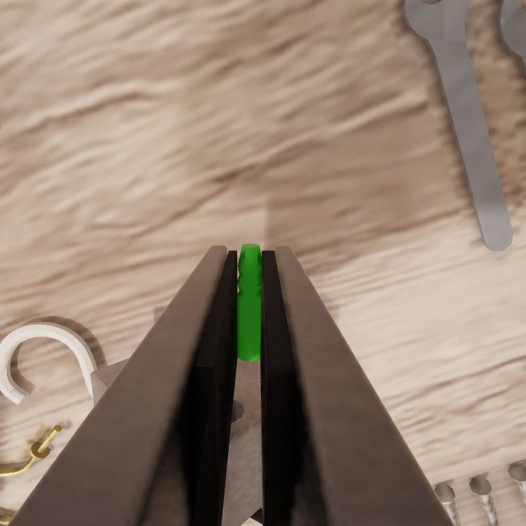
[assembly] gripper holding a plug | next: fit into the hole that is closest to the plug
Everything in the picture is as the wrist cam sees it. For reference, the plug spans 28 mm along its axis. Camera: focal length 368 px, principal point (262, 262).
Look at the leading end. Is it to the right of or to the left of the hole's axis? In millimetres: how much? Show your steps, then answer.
Leading end at (250, 354), hole at (225, 410)
Gap along the axis ≈ 11.5 mm
Pushed straight in, it lands at (249, 394)
Its miss has a component of 24.5 px to the right
Scale that way ≈ 4.02 px/mm
Offset = 24.5 / 4.02 = 6.1 mm
So: Right, 6.1 mm
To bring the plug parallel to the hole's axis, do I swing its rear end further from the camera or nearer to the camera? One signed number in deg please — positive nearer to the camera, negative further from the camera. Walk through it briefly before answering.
If it were straight, the plug would be seen about 61° from end-on
It's seen about 60° from end-on
Its rear end leans 61 - 60 = 1° nearer to the camera, so its leading end points further from the camera
So: -1
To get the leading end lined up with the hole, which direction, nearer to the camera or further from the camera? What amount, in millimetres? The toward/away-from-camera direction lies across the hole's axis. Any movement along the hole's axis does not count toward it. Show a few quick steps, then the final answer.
Leading end at (250, 354), hole at (225, 410)
Gap along the axis ≈ 11.5 mm
Pushed straight in, it lands at (249, 394)
Its miss has a component of 15.3 px further from the camera
Scale that way ≈ 2.51 px/mm
Offset = 15.3 / 2.51 = 6.1 mm
So: Nearer, 6.1 mm
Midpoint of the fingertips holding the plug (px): (250, 304)
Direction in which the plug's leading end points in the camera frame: [-0.01, 0.96, 0.28]
